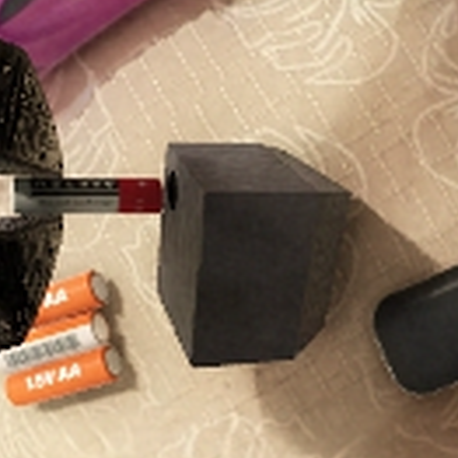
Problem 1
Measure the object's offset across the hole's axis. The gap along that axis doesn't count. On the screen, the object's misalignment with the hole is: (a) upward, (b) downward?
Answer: (b) downward

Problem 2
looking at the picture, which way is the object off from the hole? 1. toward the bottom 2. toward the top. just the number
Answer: 1

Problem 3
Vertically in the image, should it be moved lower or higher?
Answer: Higher
